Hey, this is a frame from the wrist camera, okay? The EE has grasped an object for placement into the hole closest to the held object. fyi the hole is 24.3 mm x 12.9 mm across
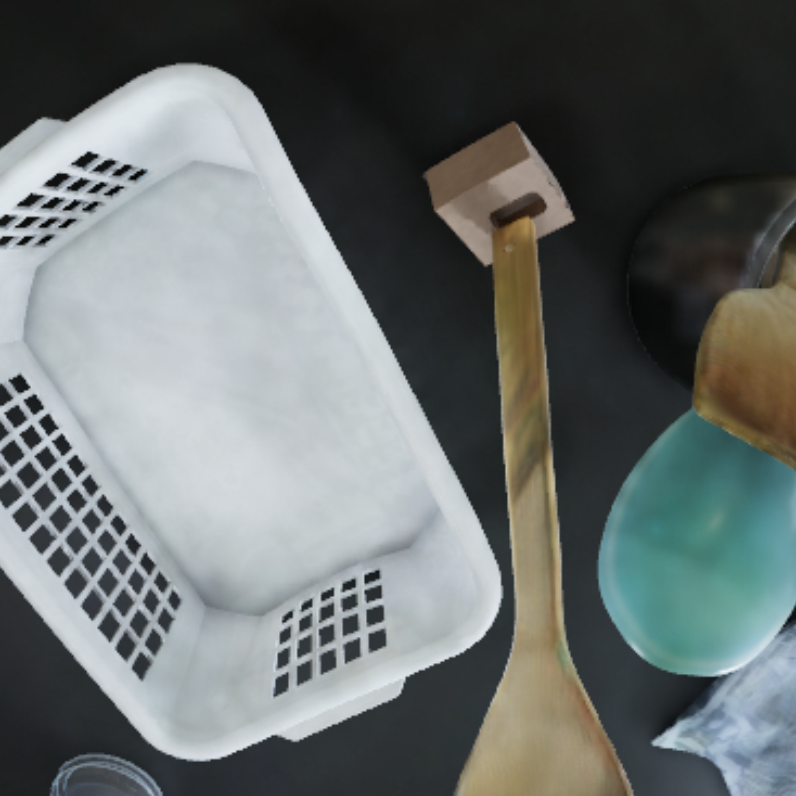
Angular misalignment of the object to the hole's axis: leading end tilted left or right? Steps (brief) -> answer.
Leading end at [512, 227]
50 mm back along its center line: [517, 297]
If it were straight, that would be at [536, 297]
The difference has a component of 17.9 px left
At about 2.66 px/mm, that's 17.9 / 2.66 = 6.7 mm
Its rear end leans asin(6.7 / 50) = 8° that way, so its leading end points right
=> right

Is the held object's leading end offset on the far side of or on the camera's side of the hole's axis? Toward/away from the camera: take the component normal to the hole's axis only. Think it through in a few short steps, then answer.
Leading end at [512, 227], hole at [518, 212]
Gap along the axis ≈ 1.8 mm
Pushed straight in, it lands at [511, 225]
Its miss has a component of 10.8 px away from the camera
Scale that way ≈ 1.85 px/mm
Offset = 10.8 / 1.85 = 5.8 mm
=> far side

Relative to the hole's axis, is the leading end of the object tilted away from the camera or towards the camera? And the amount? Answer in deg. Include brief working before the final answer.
Leading end at [512, 227]
50 mm back along its center line: [517, 297]
If it were straight, that would be at [536, 297]
The difference has a component of 4.7 px towards the camera
At about 1.93 px/mm, that's 4.7 / 1.93 = 2.4 mm
Its rear end leans asin(2.4 / 50) = 3° that way, so its leading end points away from the camera
=> away, 3°
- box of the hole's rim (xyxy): [489, 192, 546, 231]
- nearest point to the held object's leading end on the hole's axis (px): [519, 214]
